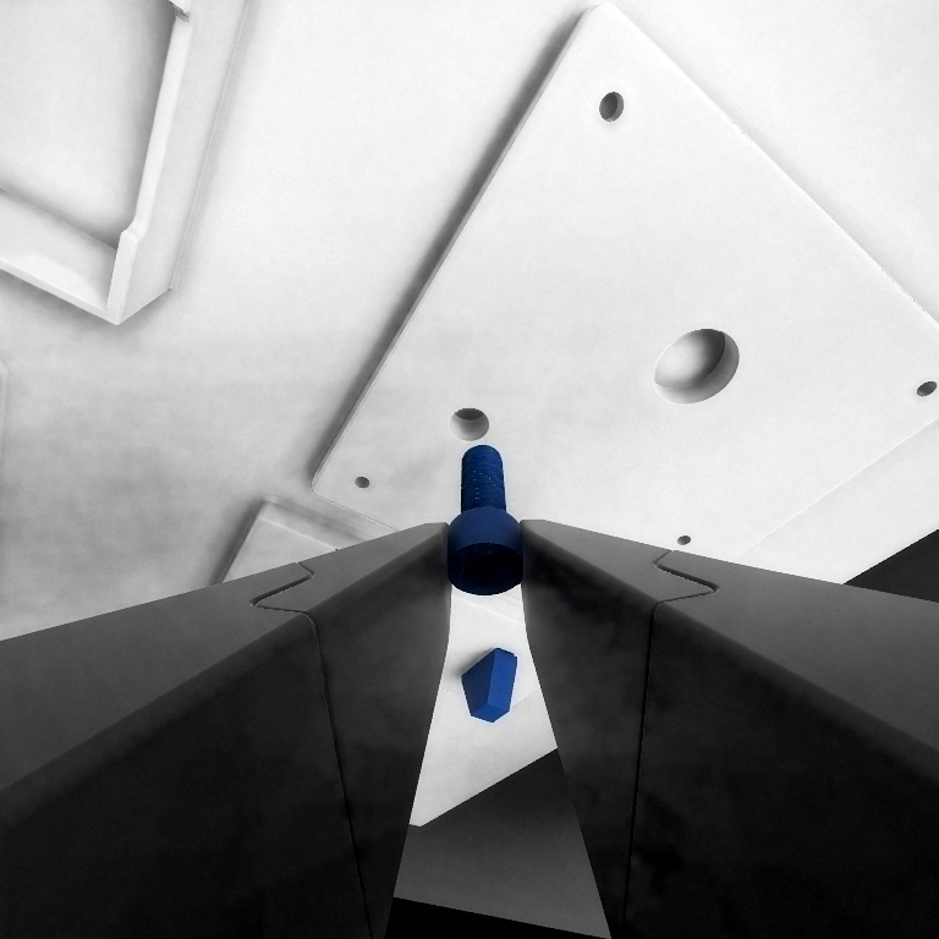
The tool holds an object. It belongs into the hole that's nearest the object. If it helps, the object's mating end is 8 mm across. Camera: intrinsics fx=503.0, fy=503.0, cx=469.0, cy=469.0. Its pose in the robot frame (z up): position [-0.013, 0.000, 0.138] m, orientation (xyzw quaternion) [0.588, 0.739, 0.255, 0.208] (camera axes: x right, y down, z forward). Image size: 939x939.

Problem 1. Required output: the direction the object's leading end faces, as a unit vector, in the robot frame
[0.01, 0.00, -1.00]

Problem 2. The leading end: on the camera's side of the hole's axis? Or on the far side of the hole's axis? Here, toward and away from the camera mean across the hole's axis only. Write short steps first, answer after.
Leading end at [482, 461], hole at [468, 425]
Gap along the axis ≈ 17.0 mm
Pushed straight in, it lands at [481, 415]
Its miss has a component of 10.0 px towards the camera
Scale that way ≈ 3.73 px/mm
Offset = 10.0 / 3.73 = 2.7 mm
Answer: camera's side

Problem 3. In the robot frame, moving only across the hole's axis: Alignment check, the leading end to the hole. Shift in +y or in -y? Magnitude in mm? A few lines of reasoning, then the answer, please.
Move right ≈ -2.8 mm, along [-0.23, 0.97, 0.00]
Move away from the camera ≈ 2.7 mm, along [0.97, 0.23, 0.00]
y: -2.8 × 0.97 + 2.7 × 0.23 = -2.1 mm
Answer: -y, 2.1 mm

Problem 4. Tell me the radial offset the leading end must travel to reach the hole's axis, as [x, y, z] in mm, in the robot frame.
[3.2, -2.1, 0.0]

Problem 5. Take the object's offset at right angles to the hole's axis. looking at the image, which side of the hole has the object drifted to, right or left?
right

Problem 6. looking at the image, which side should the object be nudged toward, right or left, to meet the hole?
left

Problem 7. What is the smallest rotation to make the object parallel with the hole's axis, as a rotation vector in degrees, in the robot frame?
[0, 0, 0]

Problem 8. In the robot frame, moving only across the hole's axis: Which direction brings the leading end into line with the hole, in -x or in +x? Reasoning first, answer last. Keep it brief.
Move right ≈ -2.8 mm, along [-0.23, 0.97, 0.00]
Move away from the camera ≈ 2.7 mm, along [0.97, 0.23, 0.00]
x: -2.8 × -0.23 + 2.7 × 0.97 = 3.3 mm
Answer: +x

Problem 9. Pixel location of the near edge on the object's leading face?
[482, 444]

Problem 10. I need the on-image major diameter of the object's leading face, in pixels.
41 px

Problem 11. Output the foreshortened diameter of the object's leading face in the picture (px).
32 px

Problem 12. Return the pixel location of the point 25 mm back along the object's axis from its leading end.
[484, 556]

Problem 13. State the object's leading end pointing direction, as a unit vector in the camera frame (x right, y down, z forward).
[0.00, -0.62, 0.79]

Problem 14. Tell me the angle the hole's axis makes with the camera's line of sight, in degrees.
33°

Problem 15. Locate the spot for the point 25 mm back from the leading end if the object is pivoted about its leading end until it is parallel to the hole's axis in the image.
[483, 557]
